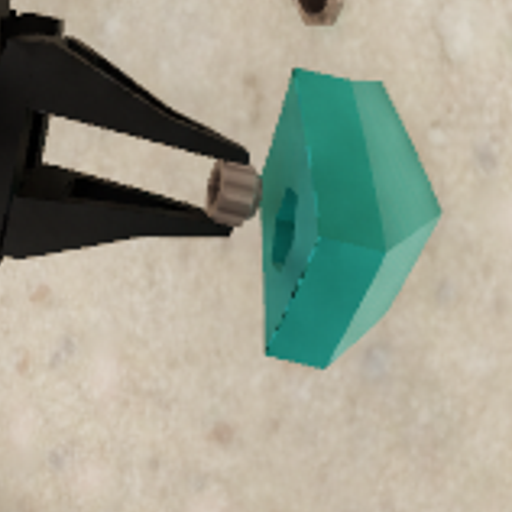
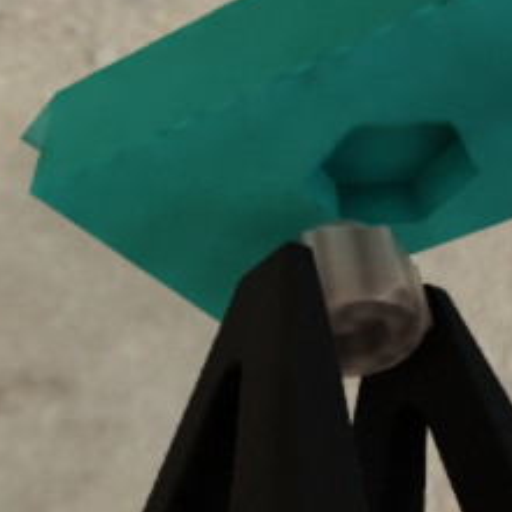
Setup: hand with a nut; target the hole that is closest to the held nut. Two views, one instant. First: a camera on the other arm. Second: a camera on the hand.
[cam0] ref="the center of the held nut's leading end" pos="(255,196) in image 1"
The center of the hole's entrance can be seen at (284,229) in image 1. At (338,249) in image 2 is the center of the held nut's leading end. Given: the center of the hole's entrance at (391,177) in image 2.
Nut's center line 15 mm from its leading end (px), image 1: (215,187)
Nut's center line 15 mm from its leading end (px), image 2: (352,338)
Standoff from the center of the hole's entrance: 10.6 mm
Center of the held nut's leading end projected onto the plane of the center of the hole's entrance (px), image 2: (331,193)
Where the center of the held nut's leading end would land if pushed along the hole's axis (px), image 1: (284,203)

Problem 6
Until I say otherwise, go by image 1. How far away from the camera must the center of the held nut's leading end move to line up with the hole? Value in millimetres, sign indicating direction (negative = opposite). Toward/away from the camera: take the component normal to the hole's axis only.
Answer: -6.1

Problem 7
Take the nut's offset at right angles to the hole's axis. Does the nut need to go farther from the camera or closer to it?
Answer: Closer to the camera, by 6.1 mm.

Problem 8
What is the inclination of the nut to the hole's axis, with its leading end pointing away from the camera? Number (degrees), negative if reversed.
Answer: 5.3

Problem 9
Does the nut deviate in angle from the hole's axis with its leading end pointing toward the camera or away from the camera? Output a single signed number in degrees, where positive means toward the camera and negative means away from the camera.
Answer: -5.3

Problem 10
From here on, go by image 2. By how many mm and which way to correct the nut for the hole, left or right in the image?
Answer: 9.6 mm right

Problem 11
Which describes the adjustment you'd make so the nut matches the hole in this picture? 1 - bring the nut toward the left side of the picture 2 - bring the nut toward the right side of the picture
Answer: 2

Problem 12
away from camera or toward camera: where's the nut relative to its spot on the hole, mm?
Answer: away from camera, 1.4 mm
